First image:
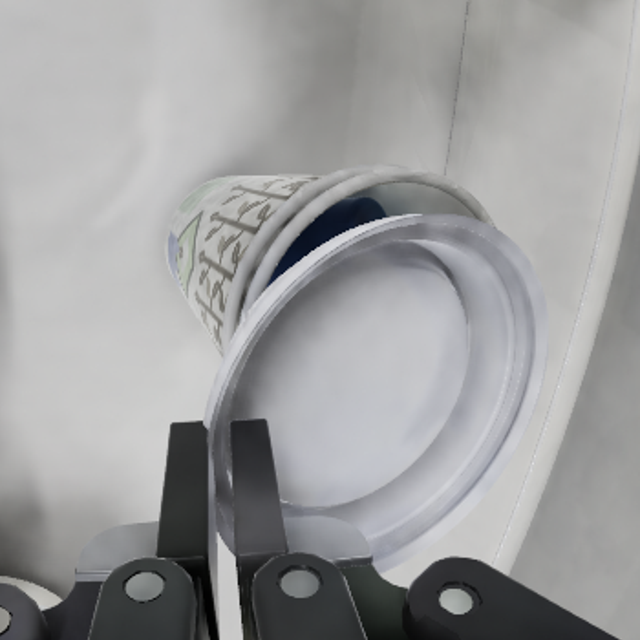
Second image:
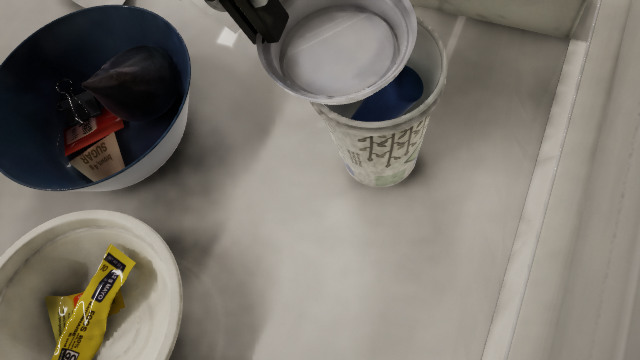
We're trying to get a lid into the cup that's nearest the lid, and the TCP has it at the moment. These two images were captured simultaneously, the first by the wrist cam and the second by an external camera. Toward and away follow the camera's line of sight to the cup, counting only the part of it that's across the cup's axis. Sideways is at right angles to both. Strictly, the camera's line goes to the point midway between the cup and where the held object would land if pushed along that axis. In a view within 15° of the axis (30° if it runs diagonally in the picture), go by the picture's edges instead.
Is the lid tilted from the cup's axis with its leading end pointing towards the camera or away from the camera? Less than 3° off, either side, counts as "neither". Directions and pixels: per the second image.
neither
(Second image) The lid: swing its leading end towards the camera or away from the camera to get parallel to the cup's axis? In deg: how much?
towards, 1°
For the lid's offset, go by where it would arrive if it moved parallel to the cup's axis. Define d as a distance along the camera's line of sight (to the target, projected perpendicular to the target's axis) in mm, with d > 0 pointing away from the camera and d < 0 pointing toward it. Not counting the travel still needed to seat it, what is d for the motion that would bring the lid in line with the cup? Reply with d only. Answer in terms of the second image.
-2
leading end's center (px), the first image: (356, 385)
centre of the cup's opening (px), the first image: (395, 337)
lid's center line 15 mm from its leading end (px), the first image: (393, 415)
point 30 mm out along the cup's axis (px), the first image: (471, 384)
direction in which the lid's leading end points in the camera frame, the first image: [-0.47, -0.49, 0.73]
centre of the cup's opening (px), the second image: (373, 63)
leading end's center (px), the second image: (338, 52)
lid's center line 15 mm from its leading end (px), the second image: (336, 36)
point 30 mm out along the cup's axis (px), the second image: (370, 30)
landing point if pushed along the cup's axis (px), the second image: (340, 64)
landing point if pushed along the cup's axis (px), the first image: (332, 366)
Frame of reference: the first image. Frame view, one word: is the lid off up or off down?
down
